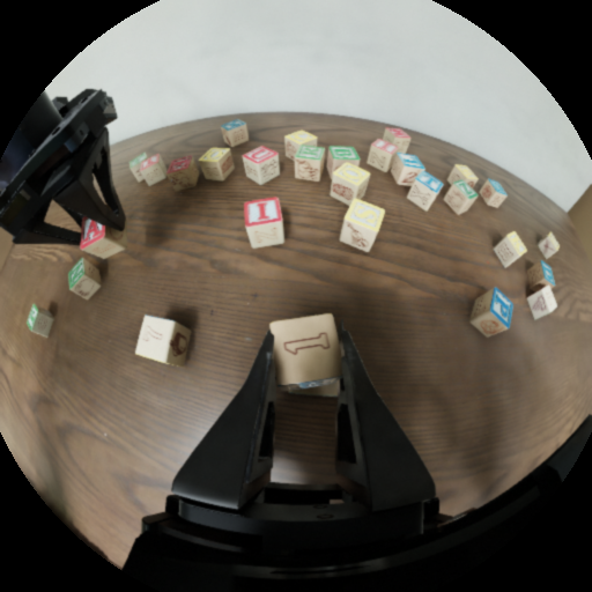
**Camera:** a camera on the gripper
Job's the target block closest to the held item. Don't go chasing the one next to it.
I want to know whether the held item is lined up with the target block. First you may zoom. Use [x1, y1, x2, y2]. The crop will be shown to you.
[240, 300, 360, 420]
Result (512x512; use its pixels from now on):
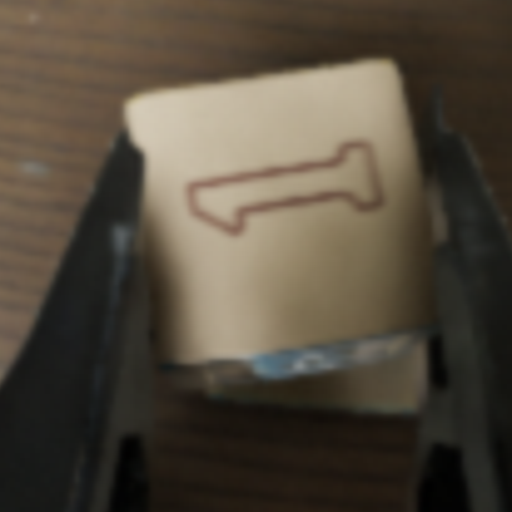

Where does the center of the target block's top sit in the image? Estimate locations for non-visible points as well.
(324, 301)

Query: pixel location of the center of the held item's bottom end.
(278, 265)

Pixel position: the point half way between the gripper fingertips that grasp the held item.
(290, 157)

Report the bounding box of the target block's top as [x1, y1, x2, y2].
[209, 185, 433, 416]

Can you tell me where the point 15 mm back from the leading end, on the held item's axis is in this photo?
(281, 239)

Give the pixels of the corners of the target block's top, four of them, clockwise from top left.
(233, 185), (433, 203), (417, 416), (209, 399)

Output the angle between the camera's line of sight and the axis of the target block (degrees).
5

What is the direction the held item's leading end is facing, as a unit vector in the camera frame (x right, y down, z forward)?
[0.02, 0.48, 0.88]

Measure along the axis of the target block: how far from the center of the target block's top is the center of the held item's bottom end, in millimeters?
Can't tell exactly when looking along the axis: about 0 to 12 mm. A look from the side would settle it.

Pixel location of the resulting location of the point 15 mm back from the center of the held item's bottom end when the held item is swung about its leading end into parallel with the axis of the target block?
(282, 252)

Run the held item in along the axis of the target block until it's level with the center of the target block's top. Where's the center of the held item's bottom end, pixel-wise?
(277, 269)

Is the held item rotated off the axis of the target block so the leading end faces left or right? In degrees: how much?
0 degrees

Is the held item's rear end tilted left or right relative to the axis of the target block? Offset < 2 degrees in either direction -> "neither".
neither

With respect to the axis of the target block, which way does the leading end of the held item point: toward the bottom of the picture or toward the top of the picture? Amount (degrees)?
6 degrees down

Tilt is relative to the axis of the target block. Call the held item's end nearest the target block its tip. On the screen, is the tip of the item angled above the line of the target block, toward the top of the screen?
No

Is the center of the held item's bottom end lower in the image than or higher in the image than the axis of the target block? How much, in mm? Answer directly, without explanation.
4.6 mm higher

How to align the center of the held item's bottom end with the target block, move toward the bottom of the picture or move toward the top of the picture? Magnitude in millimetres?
4.6 mm down

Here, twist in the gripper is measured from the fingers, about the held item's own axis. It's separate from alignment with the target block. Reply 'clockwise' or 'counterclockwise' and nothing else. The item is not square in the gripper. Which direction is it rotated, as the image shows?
counterclockwise

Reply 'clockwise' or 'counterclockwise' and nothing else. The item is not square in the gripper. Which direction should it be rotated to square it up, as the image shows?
clockwise

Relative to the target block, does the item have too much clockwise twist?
No.

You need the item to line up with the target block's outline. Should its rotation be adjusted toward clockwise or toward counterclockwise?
It should be adjusted toward clockwise.

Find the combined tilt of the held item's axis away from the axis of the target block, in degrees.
6
